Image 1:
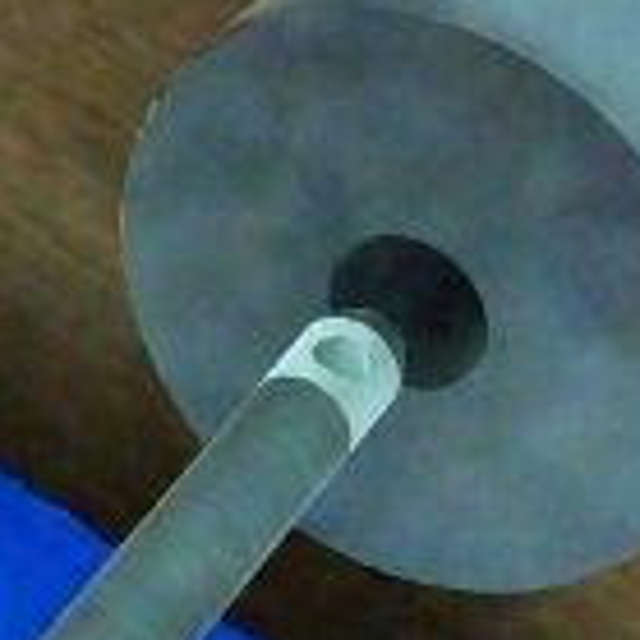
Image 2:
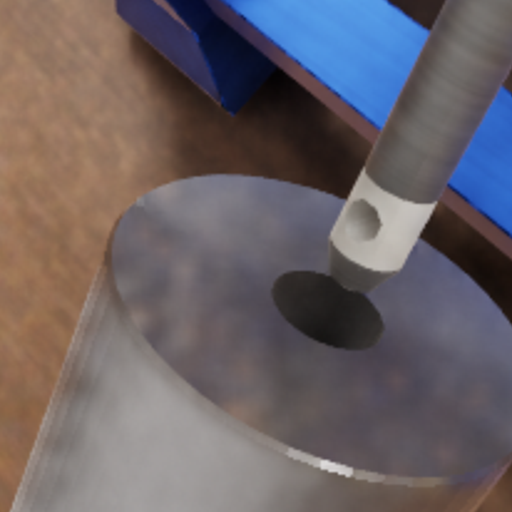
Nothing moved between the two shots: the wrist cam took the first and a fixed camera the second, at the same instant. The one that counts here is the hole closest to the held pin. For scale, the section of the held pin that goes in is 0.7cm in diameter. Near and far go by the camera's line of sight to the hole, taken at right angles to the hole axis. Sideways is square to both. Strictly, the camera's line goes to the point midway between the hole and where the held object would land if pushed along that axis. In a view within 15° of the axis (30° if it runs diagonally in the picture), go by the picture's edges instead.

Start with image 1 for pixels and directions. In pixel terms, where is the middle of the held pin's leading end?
(371, 337)

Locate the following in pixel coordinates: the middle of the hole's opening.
(407, 313)

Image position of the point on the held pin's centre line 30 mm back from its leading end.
(150, 605)

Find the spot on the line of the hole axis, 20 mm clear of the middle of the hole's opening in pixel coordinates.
(264, 468)

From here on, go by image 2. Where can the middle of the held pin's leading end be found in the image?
(350, 279)

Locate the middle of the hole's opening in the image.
(328, 309)

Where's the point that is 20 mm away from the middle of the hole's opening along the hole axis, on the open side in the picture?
(427, 124)

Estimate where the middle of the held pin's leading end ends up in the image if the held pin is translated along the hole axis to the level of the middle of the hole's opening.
(332, 313)

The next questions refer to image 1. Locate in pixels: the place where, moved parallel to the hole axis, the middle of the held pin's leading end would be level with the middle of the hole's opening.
(399, 307)

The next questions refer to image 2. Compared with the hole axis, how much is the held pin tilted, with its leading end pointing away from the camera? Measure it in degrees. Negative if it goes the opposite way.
-2
